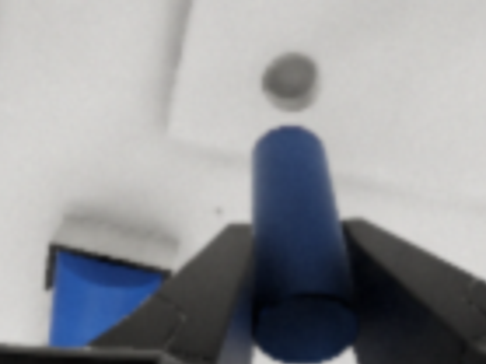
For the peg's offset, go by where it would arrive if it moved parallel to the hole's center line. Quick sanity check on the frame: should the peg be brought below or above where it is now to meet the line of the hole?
Above

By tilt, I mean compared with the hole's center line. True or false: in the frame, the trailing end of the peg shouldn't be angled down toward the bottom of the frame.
True

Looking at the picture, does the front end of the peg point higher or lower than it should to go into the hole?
higher

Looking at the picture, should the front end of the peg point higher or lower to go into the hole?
lower

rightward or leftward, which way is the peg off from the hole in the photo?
leftward
